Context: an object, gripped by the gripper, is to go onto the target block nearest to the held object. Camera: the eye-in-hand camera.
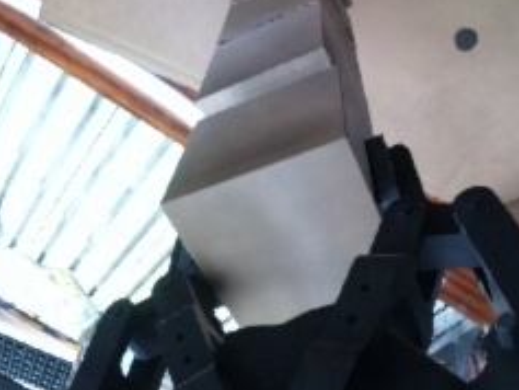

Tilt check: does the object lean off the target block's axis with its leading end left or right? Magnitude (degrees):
right, 1.0 deg

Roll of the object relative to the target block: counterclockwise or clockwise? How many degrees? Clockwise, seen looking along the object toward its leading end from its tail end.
clockwise, 1.2 deg

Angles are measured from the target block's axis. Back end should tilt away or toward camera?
away

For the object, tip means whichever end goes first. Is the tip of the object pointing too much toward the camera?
No

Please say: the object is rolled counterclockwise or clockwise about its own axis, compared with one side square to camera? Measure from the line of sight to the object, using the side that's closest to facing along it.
counterclockwise

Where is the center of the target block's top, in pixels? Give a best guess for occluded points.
[289, 134]

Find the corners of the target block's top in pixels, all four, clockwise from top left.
[192, 101], [324, 45], [379, 164], [259, 207]

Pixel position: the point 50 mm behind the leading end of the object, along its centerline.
[292, 234]

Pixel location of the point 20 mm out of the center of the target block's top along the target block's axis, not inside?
[287, 161]

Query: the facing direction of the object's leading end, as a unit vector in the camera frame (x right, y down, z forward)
[0.09, -0.43, 0.90]

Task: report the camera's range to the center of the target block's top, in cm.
23.0 cm

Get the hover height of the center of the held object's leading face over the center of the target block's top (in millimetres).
18.0 mm

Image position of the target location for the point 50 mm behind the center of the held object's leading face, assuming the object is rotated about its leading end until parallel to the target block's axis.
[294, 246]
